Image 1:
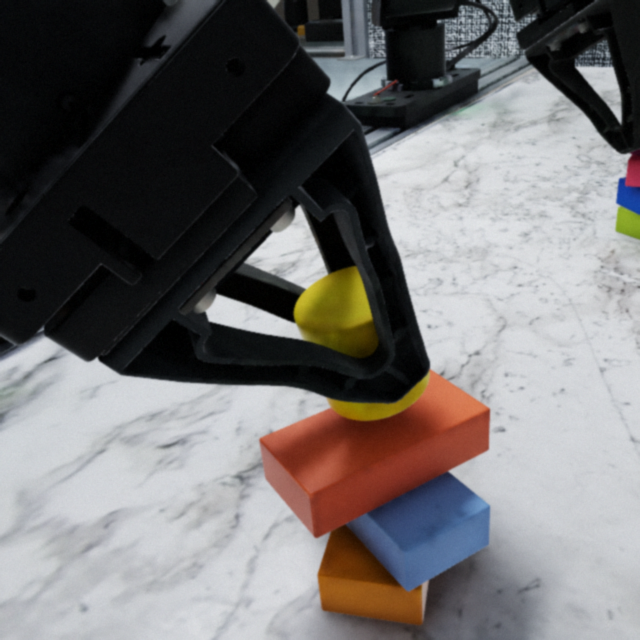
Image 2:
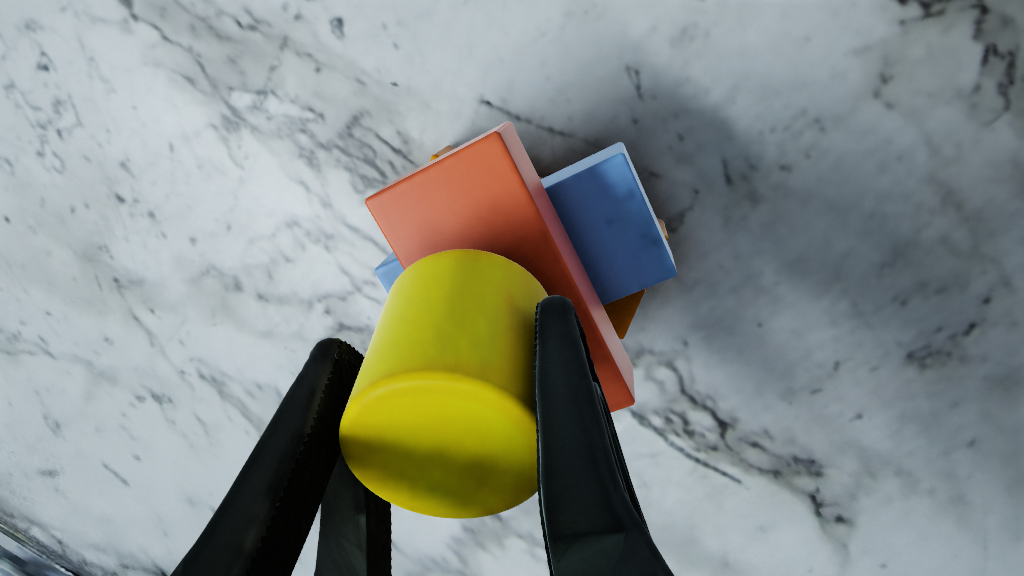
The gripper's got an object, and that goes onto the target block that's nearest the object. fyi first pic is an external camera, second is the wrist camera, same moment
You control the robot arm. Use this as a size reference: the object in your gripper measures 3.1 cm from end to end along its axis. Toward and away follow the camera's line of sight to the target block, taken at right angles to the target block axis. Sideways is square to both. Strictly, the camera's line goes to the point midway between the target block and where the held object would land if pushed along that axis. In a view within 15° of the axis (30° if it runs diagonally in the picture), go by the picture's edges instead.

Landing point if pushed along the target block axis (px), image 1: (379, 413)
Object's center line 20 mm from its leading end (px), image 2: (456, 399)
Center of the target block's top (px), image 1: (375, 422)
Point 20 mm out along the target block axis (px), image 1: (371, 362)
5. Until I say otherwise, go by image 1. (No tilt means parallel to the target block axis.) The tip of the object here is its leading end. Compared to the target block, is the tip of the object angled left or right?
Right.
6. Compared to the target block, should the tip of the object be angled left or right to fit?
Left.
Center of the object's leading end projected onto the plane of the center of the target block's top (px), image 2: (481, 296)
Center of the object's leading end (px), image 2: (470, 318)
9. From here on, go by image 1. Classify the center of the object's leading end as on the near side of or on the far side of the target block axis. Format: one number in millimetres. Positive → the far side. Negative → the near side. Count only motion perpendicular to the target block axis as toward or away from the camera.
+4
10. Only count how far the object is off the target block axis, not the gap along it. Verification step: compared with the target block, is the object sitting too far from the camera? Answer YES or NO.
YES
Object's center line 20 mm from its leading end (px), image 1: (358, 328)
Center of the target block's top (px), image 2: (503, 306)
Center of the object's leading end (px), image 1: (378, 384)
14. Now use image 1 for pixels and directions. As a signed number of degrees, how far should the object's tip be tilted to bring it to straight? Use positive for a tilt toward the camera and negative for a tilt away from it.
+7°
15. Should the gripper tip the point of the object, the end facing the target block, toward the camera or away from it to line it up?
Toward the camera
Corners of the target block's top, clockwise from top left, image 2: (360, 200), (497, 128), (637, 405), (508, 449)
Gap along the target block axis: 10 mm
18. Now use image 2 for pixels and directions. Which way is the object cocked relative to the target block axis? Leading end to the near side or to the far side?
Near side
